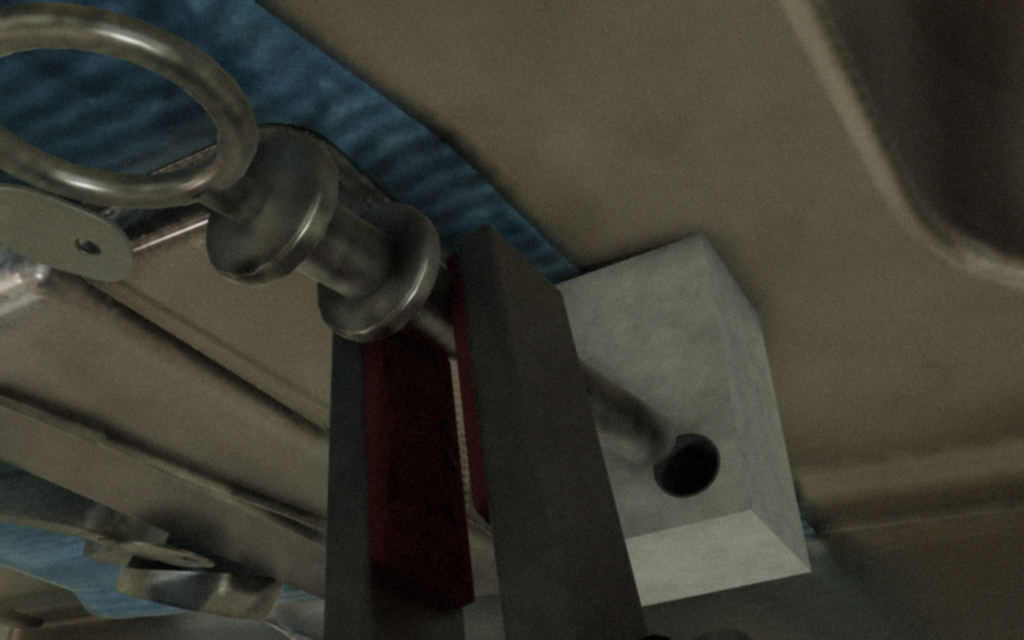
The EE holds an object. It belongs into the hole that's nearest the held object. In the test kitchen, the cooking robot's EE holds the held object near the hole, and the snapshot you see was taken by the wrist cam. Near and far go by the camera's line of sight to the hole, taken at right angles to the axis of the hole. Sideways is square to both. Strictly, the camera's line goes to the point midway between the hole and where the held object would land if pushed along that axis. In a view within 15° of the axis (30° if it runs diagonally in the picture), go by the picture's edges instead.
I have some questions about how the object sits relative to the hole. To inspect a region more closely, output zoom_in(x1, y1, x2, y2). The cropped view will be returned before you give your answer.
zoom_in(560, 330, 740, 510)
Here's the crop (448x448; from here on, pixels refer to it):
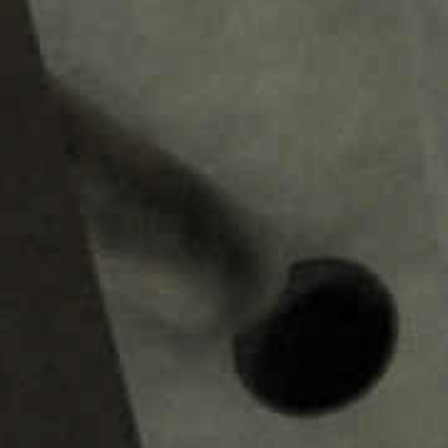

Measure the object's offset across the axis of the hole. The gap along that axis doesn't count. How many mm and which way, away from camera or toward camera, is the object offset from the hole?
5.1 mm away from the camera.

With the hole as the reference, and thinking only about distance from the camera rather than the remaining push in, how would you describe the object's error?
Further from the camera than the target

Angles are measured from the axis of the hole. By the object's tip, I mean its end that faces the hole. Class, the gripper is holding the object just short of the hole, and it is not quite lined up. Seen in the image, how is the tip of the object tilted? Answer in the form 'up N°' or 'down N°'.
up 7°

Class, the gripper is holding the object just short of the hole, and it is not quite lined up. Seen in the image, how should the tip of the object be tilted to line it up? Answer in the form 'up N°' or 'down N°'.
down 7°
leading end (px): (234, 277)
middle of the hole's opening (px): (314, 336)
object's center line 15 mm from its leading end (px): (133, 217)
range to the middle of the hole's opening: 18.8 cm
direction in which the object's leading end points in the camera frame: [0.56, 0.36, 0.75]
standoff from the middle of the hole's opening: 4.9 mm
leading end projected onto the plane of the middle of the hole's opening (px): (260, 302)
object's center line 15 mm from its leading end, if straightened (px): (148, 193)
